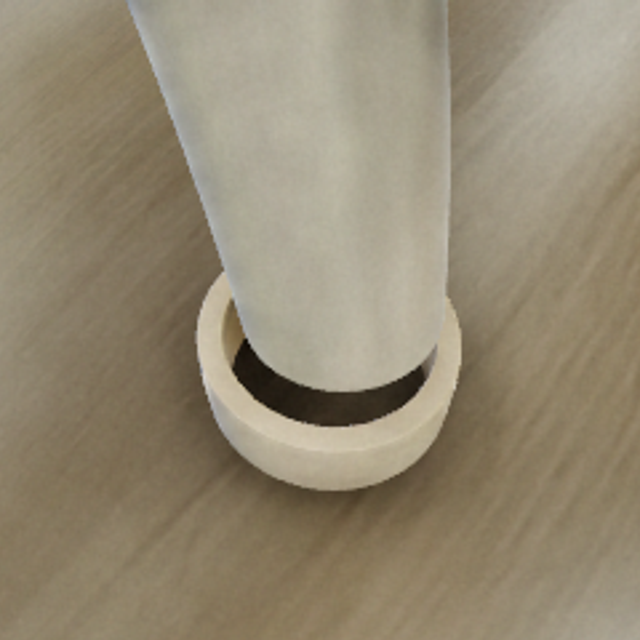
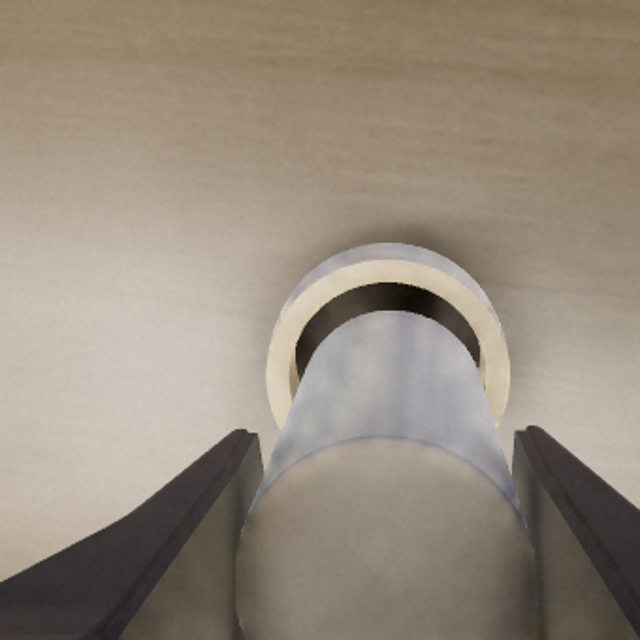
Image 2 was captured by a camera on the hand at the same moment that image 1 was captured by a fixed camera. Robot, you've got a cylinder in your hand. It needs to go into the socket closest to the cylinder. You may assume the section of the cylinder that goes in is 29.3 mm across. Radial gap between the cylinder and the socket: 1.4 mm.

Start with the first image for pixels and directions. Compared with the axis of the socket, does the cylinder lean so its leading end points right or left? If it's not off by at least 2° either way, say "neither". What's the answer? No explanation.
Right
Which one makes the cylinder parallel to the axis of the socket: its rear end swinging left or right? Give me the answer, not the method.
Right
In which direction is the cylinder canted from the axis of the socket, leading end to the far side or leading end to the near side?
Near side
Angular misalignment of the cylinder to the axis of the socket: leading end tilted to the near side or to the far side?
Near side
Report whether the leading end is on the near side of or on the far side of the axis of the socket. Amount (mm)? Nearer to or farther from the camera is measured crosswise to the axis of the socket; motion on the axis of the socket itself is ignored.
0 mm
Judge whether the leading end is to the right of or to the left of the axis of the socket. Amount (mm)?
2 mm right
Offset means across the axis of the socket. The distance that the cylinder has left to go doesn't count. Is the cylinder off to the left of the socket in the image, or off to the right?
It's off to the right.
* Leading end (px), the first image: [342, 308]
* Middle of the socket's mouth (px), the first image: [329, 330]
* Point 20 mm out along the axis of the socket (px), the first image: [330, 246]
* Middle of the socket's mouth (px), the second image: [387, 378]
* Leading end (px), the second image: [391, 399]
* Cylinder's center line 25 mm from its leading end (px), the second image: [390, 435]
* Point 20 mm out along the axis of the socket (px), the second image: [388, 415]
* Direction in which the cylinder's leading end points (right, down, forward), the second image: [0.09, -0.11, 0.99]
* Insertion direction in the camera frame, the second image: [0.07, -0.20, 0.98]
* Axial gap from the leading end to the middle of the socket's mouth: 6 mm
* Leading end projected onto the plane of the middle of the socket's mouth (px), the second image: [391, 387]
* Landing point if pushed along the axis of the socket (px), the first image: [341, 332]
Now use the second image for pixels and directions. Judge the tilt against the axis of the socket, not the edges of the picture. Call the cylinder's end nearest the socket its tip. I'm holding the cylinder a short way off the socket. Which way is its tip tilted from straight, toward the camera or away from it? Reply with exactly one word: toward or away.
away
